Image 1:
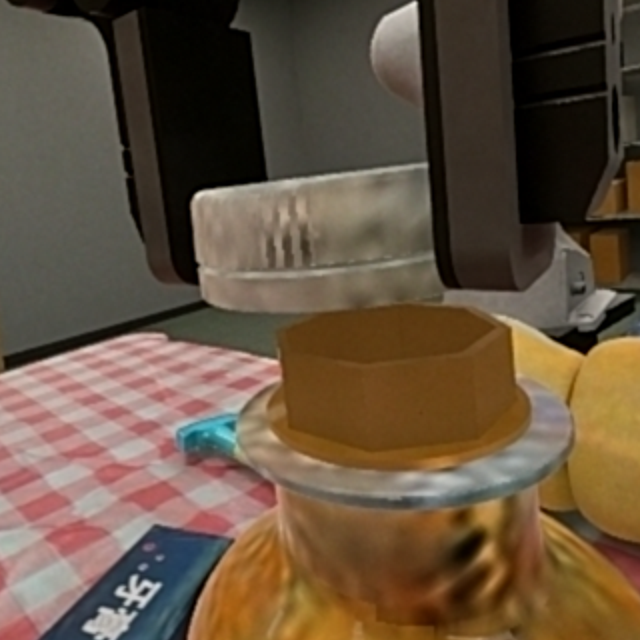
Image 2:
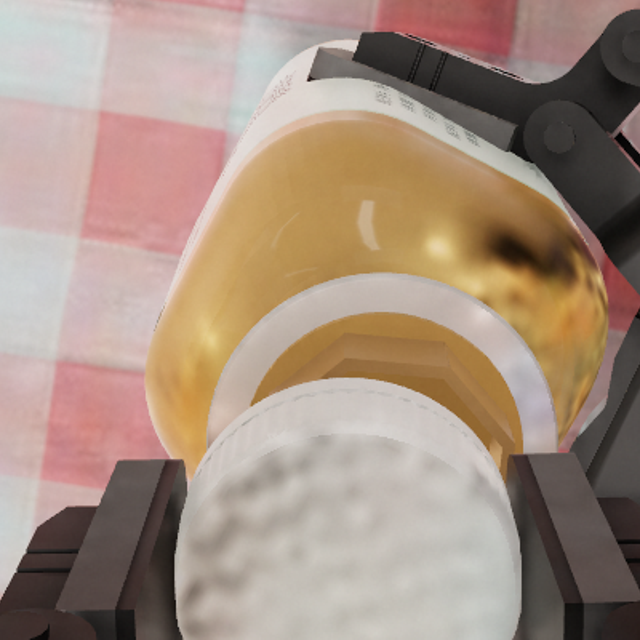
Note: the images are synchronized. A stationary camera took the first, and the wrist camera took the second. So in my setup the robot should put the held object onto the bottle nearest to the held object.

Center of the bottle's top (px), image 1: [383, 327]
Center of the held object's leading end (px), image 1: [337, 278]
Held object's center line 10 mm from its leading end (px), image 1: [329, 202]
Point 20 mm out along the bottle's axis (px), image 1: [367, 175]
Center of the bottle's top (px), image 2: [384, 482]
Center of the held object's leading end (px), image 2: [347, 534]
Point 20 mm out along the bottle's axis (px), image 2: [389, 560]
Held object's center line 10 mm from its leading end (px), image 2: [348, 576]
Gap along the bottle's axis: 7.2 mm
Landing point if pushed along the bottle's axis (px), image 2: [347, 507]
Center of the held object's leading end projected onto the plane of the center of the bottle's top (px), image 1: [343, 331]

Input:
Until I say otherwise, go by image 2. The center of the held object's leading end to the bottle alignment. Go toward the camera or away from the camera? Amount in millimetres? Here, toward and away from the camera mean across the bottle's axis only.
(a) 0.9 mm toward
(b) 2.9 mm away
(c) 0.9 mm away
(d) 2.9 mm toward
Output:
d
